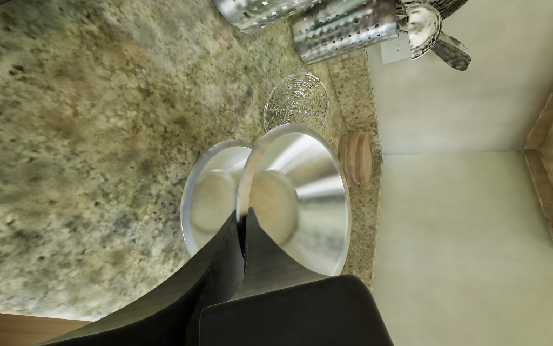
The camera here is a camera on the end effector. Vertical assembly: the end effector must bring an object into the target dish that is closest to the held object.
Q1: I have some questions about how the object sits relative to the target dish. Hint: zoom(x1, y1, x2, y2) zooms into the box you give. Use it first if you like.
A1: zoom(150, 126, 370, 346)
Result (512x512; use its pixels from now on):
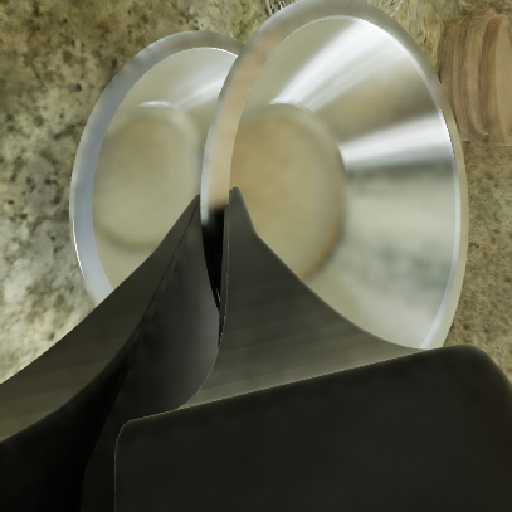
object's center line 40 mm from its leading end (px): [356, 193]
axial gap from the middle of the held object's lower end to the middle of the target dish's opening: 36.8 mm
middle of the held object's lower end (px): [280, 194]
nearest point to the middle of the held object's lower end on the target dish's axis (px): [281, 191]
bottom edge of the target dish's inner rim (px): [196, 329]
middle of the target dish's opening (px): [216, 184]

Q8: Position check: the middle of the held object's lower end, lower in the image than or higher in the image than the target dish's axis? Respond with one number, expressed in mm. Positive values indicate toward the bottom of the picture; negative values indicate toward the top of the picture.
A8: 1.1
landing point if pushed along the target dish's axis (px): [215, 186]
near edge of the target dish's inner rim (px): [95, 170]

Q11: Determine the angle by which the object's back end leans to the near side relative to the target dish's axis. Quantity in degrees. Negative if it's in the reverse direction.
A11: 12

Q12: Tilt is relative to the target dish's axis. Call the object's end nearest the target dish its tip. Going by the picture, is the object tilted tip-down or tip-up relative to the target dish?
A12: tip-down

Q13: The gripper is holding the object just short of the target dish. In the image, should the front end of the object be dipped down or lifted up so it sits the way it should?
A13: up
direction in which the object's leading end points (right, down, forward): [-0.70, 0.13, 0.70]
